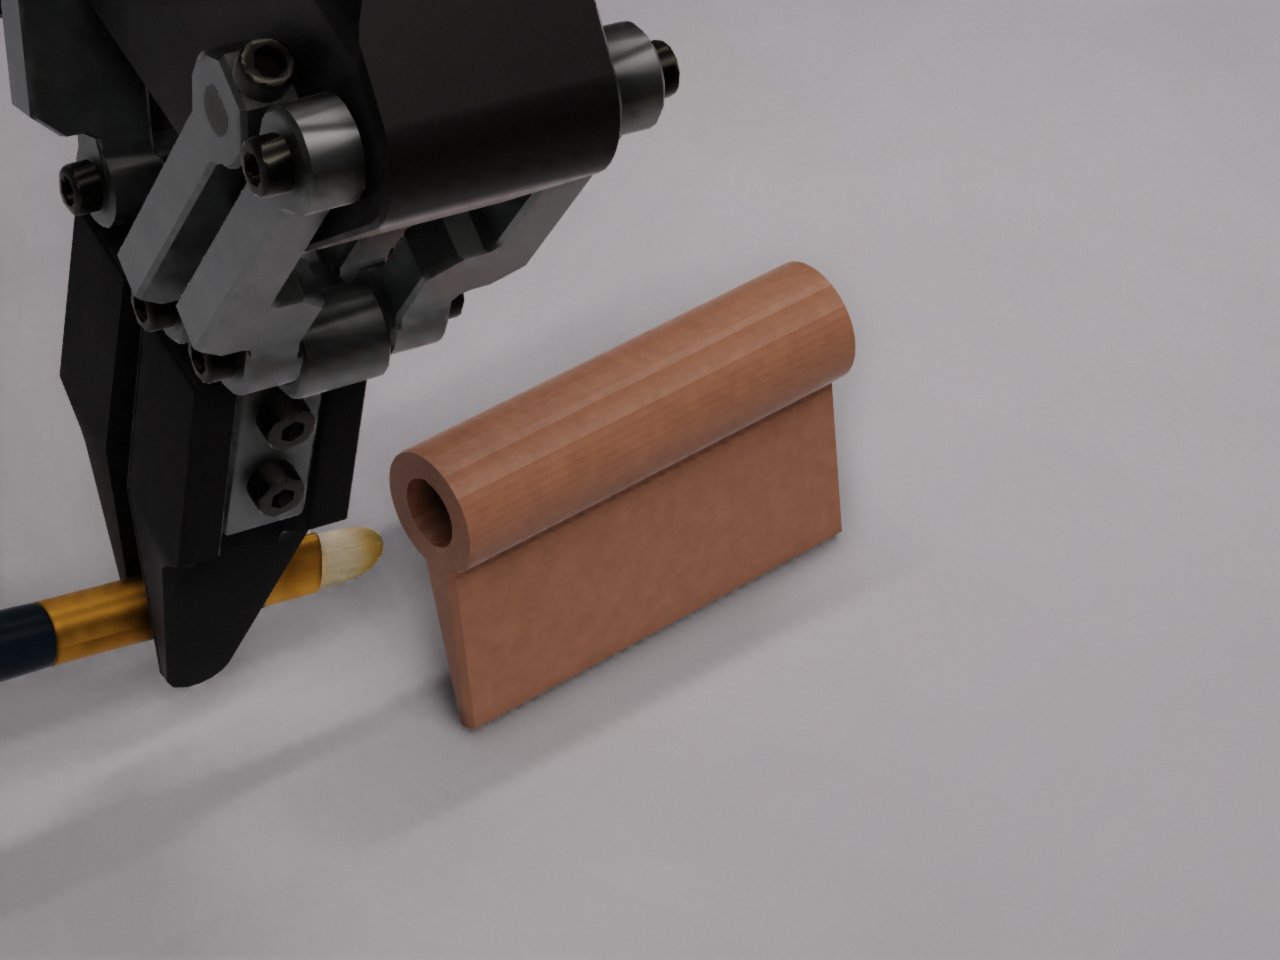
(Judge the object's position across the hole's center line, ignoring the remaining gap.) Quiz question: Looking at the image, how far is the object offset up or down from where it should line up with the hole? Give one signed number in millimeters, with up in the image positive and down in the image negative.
-0.9 mm

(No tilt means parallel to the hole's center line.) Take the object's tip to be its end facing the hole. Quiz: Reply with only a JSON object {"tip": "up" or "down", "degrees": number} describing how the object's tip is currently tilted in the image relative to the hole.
{"tip": "down", "degrees": 11}

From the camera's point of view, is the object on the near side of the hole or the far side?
The far side.

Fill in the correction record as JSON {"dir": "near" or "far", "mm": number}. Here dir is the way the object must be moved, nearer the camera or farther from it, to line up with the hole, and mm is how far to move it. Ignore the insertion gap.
{"dir": "near", "mm": 8.8}

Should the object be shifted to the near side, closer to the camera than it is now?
Yes
